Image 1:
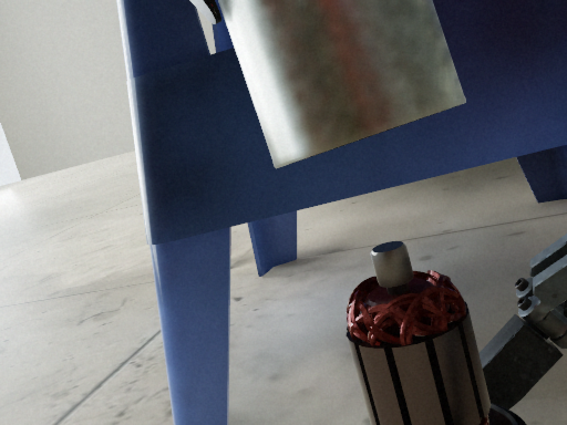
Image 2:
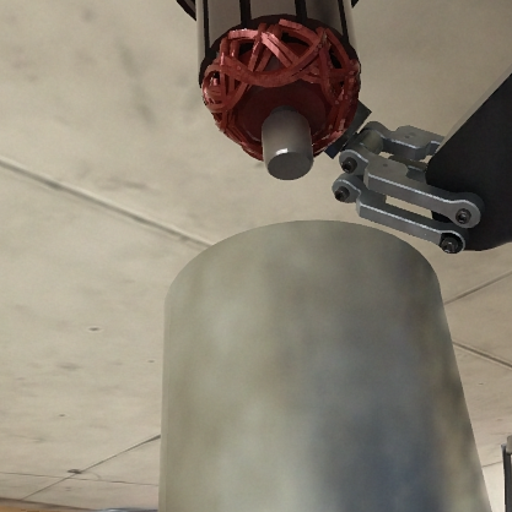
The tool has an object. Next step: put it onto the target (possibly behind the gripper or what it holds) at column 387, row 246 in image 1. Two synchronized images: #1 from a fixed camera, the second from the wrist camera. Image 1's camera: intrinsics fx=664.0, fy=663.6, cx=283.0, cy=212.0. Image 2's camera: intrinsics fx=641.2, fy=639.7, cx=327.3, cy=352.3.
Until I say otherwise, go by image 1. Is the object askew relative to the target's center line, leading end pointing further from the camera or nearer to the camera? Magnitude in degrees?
nearer, 7°

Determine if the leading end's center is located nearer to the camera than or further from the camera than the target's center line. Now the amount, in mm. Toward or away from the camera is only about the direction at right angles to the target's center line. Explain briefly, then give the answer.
Image 1: leading end at (368, 136), target at (387, 246)
Image 2: leading end at (303, 314), target at (289, 166)
Let g be the gap along the axis, d the offset away from image 1's camera, and s the offset to the right in image 1
s ≈ 2.7 mm
In image 1 it looks 33.1 mm out along the axis: 0.96 g + 0.28 d = 33.1
In image 2 it looks 30.9 mm out along the axis: 0.78 g - 0.54 d + 0.34 s = 30.9
Solving: g = 35.7 mm, d = -4.0 mm
Final answer: nearer, 4.0 mm

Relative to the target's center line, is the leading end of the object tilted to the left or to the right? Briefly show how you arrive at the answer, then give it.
Leading end at (368, 136)
30 mm back along its center line: (336, 40)
If it were straight, that would be at (343, 36)
The difference has a component of 7.8 px to the left
At about 3.46 px/mm, that's 7.8 / 3.46 = 2.3 mm
Its tail end leans asin(2.3 / 30) = 4° that way, so its leading end points to the right
Final answer: right

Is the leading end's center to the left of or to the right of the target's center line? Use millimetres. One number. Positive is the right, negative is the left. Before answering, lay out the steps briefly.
Leading end at (368, 136), target at (387, 246)
Gap along the axis ≈ 35.7 mm
Pushed straight on, it lands at (397, 248)
Its miss has a component of 8.8 px to the right
Scale that way ≈ 3.24 px/mm
Offset = 8.8 / 3.24 = 2.7 mm
Final answer: 2.7

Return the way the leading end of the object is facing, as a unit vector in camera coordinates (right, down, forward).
[0.33, 0.94, 0.06]

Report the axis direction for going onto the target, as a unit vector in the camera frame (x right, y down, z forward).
[0.27, 0.94, 0.20]

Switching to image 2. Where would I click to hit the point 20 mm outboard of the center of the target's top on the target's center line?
(296, 239)

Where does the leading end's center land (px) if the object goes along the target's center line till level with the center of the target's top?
(290, 180)

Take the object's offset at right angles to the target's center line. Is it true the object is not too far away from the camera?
No
